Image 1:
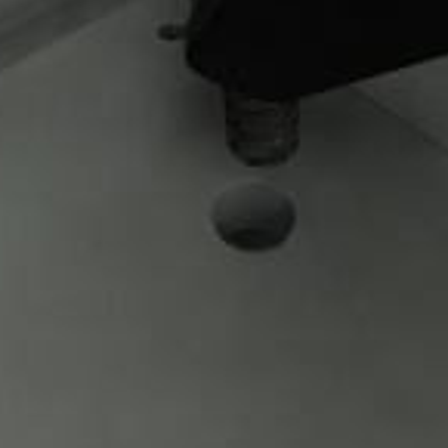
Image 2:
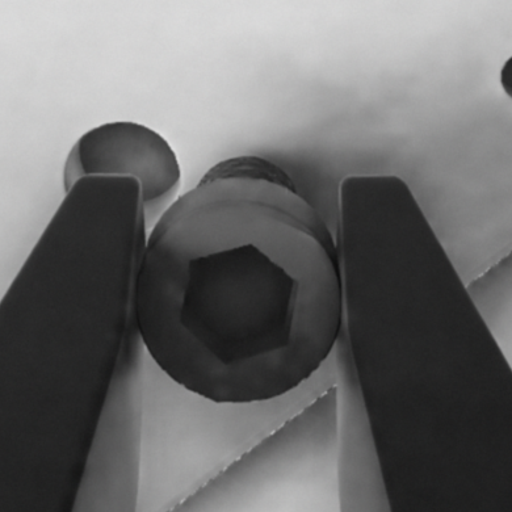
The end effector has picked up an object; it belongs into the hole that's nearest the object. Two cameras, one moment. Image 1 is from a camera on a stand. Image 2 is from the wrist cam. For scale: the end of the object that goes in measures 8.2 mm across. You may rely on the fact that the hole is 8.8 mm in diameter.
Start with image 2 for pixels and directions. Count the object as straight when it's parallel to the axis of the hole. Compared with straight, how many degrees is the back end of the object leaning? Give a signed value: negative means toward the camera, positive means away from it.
-4°
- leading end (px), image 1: (262, 142)
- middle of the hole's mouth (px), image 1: (253, 213)
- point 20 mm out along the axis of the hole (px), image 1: (258, 82)
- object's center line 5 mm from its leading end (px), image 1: (261, 113)
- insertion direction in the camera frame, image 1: [-0.02, 0.74, 0.67]
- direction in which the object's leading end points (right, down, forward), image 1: [0.04, 0.75, 0.66]
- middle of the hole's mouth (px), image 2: (122, 179)
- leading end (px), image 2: (245, 208)
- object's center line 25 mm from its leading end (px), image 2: (239, 291)
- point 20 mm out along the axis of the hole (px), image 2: (94, 256)
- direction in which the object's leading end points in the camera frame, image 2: [0.04, -0.10, 0.99]
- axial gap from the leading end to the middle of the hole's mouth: 0 mm
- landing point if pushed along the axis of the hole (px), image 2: (245, 206)
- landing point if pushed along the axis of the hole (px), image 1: (262, 145)
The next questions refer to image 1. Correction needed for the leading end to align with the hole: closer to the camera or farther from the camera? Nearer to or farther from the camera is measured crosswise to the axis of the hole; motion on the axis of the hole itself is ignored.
closer
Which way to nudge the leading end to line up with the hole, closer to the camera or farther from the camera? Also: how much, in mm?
closer, 10 mm
